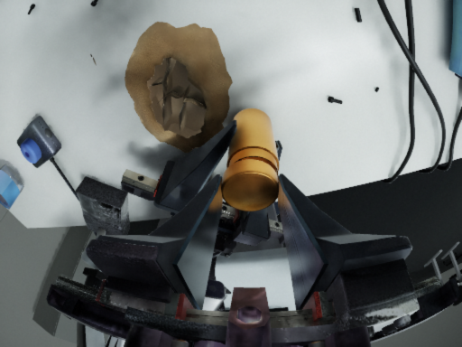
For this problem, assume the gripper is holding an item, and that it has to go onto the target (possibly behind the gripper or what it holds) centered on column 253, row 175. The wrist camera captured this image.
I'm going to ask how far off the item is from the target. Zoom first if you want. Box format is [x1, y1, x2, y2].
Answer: [200, 130, 300, 230]
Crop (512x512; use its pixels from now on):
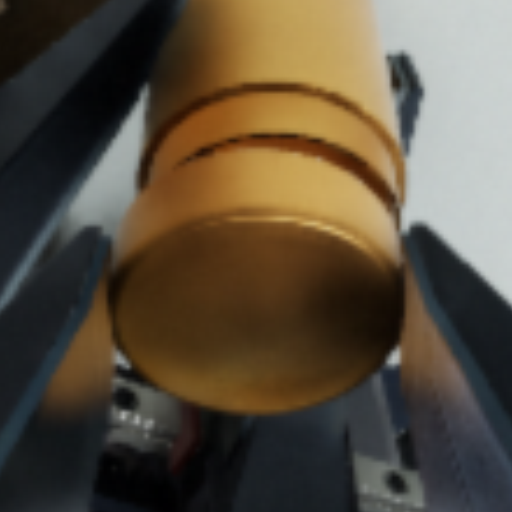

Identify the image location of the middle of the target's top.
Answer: (272, 234)

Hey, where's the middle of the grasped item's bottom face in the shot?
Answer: (256, 261)

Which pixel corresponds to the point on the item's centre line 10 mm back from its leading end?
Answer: (257, 322)

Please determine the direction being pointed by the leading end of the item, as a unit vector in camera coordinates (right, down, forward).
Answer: [0.06, -0.65, 0.75]

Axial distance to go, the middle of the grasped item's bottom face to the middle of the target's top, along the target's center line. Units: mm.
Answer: 3.1 mm

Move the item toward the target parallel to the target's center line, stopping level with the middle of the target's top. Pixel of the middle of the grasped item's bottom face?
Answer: (256, 243)

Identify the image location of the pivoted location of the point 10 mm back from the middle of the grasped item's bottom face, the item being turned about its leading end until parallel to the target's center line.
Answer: (256, 324)

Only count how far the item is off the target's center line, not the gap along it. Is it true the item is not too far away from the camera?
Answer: No

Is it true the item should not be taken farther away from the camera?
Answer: Yes

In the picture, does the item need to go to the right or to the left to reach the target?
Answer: It needs to go to the right.

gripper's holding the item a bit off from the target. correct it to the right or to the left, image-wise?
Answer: to the right

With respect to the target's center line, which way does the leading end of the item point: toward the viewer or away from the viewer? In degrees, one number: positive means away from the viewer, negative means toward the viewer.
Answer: 2

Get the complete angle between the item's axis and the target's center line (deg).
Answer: 2 degrees
